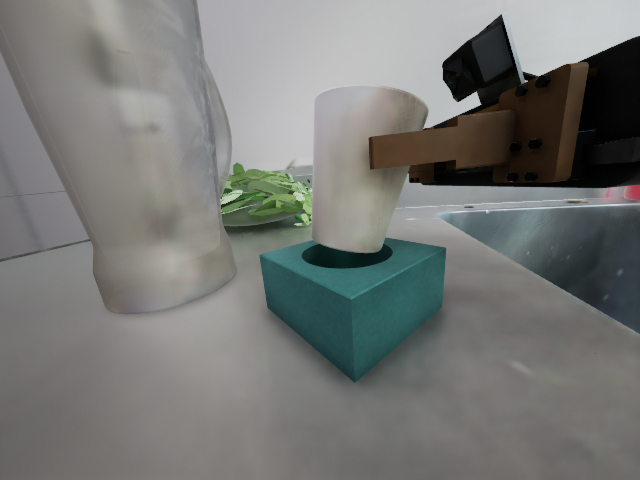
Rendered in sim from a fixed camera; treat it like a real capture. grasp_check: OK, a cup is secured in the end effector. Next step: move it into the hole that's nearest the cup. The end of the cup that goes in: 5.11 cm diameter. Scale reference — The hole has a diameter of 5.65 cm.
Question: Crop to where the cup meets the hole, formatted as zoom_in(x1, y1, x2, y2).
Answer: zoom_in(200, 40, 440, 280)
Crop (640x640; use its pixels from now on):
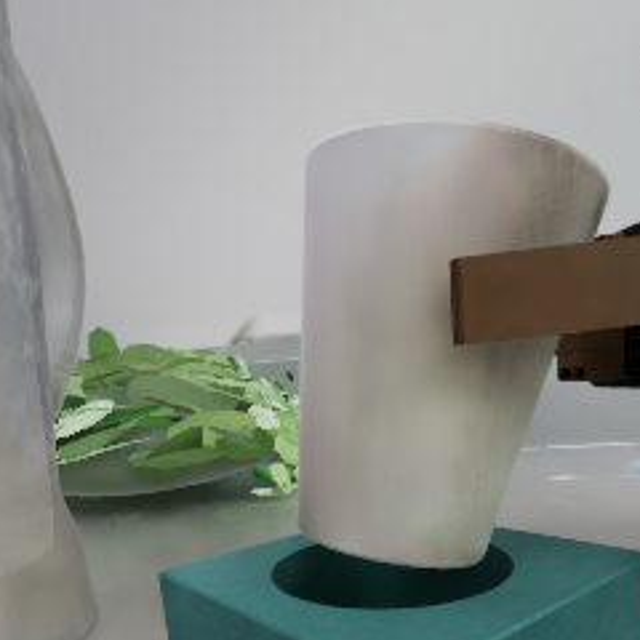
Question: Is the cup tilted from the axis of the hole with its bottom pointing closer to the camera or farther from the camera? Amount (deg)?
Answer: 2.5° closer
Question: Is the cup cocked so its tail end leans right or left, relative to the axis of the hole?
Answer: right
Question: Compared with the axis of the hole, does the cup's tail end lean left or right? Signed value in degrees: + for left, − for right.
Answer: -12.5
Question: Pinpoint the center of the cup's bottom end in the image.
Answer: [388, 540]
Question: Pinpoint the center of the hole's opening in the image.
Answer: [389, 563]
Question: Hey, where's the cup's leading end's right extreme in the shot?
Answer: [482, 555]
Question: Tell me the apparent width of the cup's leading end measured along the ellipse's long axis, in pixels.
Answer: 190
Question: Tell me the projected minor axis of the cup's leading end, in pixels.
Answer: 43
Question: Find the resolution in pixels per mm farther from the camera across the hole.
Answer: 1.3
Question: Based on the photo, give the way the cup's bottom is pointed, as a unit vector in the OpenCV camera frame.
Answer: [-0.14, 0.96, 0.23]
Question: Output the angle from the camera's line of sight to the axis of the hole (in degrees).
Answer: 71.9
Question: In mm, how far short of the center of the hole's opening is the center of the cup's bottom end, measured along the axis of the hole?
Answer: 5.9 mm
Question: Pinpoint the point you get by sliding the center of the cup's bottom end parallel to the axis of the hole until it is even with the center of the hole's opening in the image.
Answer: [389, 563]
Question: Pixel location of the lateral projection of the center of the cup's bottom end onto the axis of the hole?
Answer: [388, 540]
